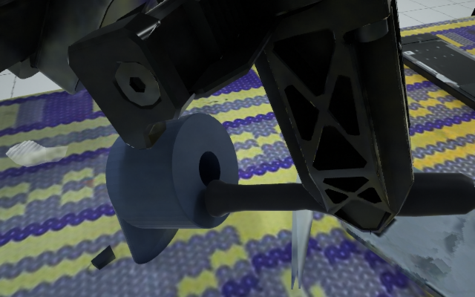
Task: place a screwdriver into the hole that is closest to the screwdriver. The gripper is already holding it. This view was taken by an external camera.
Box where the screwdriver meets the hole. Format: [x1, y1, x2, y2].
[140, 117, 320, 297]
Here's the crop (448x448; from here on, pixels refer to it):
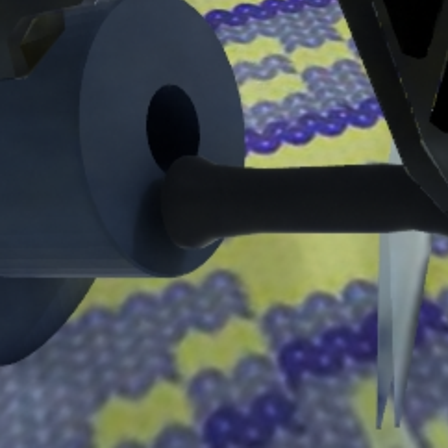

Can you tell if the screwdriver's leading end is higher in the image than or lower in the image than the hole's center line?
Lower

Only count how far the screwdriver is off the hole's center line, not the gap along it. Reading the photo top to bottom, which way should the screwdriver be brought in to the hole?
Toward the top

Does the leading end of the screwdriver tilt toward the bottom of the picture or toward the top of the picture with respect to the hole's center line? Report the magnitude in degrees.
Up, 1.5°

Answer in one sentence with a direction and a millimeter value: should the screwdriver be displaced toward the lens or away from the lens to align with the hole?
It should be displaced 3.0 mm away from the lens.

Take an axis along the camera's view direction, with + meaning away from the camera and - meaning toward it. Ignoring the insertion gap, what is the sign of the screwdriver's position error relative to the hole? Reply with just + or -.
-

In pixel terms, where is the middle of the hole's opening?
(174, 130)

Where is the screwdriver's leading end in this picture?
(183, 202)

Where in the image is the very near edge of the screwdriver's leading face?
(157, 206)

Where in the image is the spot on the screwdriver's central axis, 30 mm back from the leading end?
(347, 198)

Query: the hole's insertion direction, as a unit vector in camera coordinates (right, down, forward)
[-0.86, 0.12, 0.50]

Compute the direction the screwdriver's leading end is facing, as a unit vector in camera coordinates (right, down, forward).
[-0.88, 0.09, 0.47]

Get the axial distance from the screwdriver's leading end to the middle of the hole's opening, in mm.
3.0 mm

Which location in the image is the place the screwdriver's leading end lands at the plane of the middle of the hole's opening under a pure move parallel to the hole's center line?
(169, 202)

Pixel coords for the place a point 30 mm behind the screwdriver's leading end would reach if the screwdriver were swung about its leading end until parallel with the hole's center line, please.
(345, 194)

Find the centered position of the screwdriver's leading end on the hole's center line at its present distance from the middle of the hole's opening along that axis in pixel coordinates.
(188, 128)
